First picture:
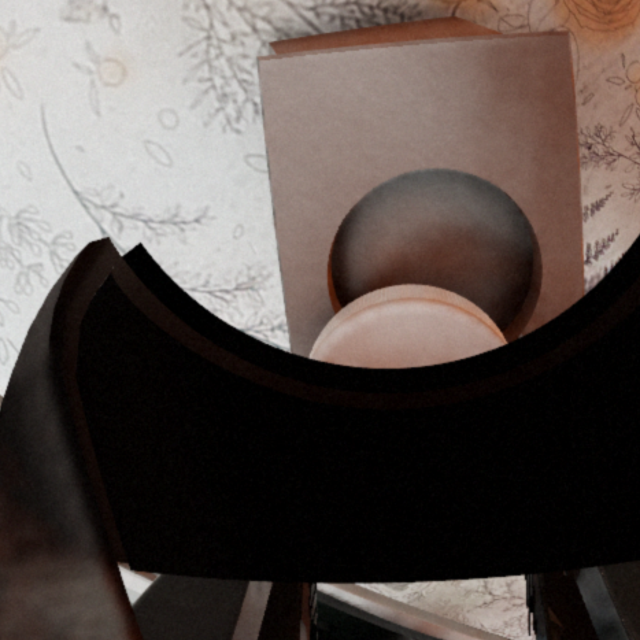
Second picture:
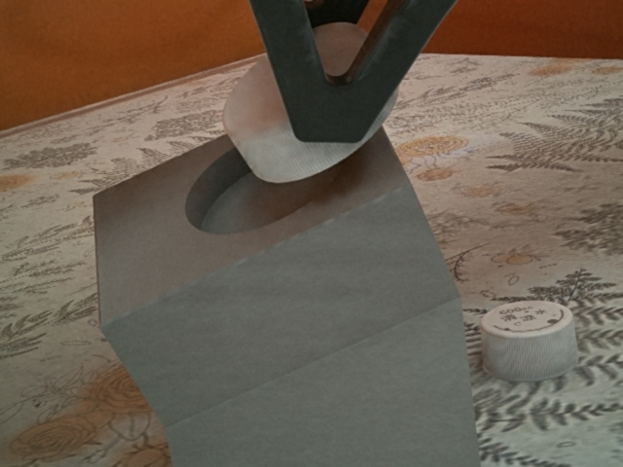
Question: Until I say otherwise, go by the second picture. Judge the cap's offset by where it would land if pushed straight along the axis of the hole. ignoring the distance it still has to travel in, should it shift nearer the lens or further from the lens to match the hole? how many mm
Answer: further from the lens, 7.7 mm
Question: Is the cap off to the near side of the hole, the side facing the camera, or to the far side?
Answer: near
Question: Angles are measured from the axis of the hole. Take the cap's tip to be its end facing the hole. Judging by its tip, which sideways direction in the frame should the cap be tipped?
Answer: Left
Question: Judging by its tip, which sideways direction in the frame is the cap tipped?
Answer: Right
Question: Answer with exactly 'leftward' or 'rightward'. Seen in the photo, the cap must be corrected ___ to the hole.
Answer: leftward
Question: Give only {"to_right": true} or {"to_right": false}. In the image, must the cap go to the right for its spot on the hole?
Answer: {"to_right": false}
